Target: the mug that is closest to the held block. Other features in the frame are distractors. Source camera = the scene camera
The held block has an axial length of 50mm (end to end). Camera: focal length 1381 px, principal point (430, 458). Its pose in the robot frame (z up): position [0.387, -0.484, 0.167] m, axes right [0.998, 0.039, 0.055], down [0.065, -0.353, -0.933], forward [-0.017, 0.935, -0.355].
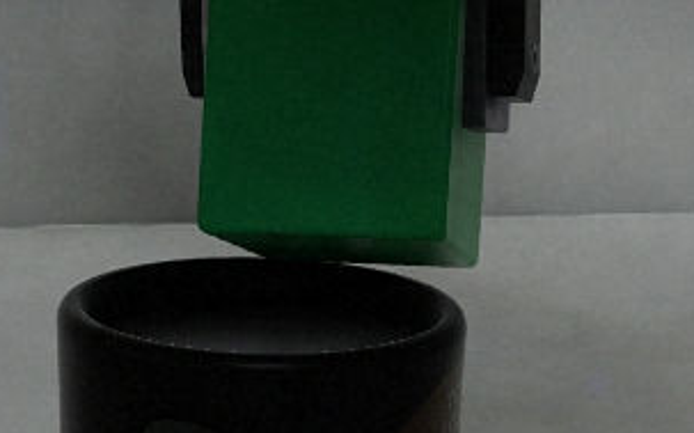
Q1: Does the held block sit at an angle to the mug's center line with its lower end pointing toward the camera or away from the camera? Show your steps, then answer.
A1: If it were straight, the held block would be seen about 78° from end-on
It's seen about 96° from end-on
Its back end leans 96 - 78 = 18° away from the camera, so its lower end points toward the camera
Final answer: Toward

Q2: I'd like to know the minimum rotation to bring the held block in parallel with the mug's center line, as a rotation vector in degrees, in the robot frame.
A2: [19, 0, 0]

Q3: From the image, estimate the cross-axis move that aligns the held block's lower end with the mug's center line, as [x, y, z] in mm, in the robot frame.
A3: [-17.3, 3.0, 0.0]

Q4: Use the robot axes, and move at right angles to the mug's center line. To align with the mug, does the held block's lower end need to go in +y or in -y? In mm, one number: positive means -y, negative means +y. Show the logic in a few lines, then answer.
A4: Move right ≈ -16.8 mm, along [0.99, 0.12, 0.00]
Move away from the camera ≈ 5.1 mm, along [-0.12, 0.99, 0.00]
y: -16.8 × 0.12 + 5.1 × 0.99 = 3.0 mm
Final answer: -3.0

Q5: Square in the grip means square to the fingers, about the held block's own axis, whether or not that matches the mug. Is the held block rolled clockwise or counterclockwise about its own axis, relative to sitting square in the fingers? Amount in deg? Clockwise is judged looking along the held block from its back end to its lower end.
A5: Counterclockwise, 6°

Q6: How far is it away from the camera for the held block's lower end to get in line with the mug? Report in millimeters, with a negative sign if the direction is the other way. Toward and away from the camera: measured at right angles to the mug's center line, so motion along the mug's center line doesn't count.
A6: 5.1

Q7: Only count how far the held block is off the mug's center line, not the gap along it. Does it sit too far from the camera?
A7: No.

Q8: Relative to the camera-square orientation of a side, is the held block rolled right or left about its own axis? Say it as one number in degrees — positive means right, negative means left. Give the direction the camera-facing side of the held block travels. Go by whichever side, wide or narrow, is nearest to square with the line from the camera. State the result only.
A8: -14

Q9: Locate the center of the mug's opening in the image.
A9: (265, 299)

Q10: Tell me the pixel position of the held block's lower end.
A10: (346, 251)

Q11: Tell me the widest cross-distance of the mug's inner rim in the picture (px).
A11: 367 px

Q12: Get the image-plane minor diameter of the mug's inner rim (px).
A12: 92 px

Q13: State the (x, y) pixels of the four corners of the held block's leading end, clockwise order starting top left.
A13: (193, 231), (443, 241), (478, 269), (266, 260)

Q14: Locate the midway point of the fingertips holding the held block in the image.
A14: (355, 144)

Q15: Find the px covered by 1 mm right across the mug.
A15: 4.7

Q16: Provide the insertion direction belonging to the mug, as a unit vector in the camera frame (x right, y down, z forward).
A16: [-0.06, 0.93, 0.36]

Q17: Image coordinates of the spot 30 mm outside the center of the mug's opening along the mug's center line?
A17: (267, 159)

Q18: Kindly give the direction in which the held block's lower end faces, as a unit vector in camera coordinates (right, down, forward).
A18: [-0.06, 1.00, 0.04]

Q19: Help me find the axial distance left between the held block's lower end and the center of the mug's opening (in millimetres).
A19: 12.3 mm

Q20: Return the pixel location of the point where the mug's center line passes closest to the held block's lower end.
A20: (266, 243)

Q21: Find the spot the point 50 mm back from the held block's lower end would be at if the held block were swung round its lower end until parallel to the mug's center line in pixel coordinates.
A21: (354, 1)

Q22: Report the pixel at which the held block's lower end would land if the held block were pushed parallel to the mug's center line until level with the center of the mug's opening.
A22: (344, 308)
